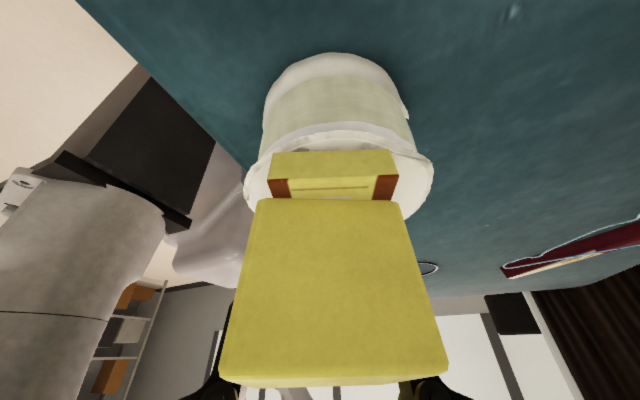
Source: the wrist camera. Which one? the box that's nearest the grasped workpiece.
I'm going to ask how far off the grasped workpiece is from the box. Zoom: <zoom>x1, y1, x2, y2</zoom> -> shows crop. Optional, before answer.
<zoom>160, 0, 550, 390</zoom>
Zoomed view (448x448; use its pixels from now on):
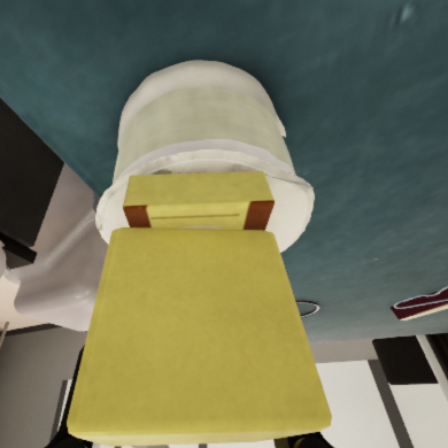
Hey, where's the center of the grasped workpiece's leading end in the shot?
(187, 271)
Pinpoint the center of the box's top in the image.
(199, 271)
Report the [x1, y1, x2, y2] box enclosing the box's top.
[120, 202, 281, 305]
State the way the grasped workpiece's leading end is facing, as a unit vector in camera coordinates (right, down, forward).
[-0.02, -0.75, 0.66]
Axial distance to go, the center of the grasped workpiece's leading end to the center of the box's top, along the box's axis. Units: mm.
5 mm
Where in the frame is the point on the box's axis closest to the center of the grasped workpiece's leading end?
(199, 279)
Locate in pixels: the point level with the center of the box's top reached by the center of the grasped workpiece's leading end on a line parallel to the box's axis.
(187, 263)
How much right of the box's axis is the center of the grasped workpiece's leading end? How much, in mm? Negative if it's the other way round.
-7
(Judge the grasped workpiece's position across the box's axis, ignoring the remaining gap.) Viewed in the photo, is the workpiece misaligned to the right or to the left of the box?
Left
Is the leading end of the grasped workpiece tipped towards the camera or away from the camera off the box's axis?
Away
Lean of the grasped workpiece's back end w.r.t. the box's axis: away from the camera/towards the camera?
Towards
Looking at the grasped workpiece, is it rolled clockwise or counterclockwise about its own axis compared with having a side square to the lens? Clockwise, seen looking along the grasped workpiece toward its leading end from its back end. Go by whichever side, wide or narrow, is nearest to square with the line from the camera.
Clockwise
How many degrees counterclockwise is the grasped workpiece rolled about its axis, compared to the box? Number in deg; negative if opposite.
-7
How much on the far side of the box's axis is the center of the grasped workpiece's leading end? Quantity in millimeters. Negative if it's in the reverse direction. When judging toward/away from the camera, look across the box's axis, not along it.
-11
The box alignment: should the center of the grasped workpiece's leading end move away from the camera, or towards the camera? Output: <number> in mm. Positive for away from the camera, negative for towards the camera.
11
